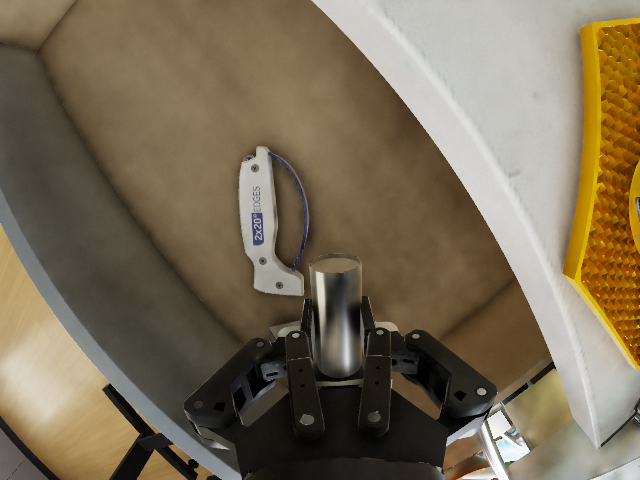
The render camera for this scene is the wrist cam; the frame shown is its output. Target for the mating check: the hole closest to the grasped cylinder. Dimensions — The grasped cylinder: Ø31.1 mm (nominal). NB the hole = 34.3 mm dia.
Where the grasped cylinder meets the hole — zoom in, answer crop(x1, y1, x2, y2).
crop(270, 220, 460, 410)
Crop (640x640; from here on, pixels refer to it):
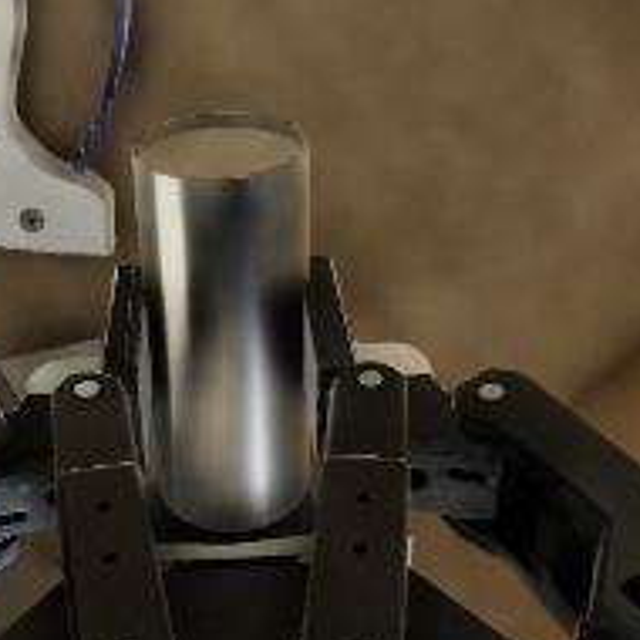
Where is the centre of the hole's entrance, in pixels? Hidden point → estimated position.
(222, 511)
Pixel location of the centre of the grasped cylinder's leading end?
(233, 482)
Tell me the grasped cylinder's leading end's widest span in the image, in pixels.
148
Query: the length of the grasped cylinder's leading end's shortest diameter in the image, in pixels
94
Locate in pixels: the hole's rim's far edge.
(221, 467)
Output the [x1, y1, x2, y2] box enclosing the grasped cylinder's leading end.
[159, 438, 307, 531]
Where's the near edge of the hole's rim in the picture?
(224, 562)
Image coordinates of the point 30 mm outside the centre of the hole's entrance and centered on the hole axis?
(217, 392)
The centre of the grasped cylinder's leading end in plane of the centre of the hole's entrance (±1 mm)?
no
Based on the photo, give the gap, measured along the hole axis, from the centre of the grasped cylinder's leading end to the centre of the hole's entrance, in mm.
6.4
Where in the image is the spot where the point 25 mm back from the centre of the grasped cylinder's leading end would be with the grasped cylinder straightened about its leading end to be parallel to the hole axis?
(229, 381)
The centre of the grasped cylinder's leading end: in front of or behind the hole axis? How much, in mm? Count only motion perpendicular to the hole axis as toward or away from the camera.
1.8 mm behind
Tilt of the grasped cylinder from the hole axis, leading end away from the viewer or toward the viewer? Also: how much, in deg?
5.4 degrees away
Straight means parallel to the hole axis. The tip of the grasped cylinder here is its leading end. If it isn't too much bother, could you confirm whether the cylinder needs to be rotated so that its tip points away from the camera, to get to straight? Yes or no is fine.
No
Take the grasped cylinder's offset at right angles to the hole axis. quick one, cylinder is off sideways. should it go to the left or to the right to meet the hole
to the left
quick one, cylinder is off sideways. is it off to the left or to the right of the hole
to the right
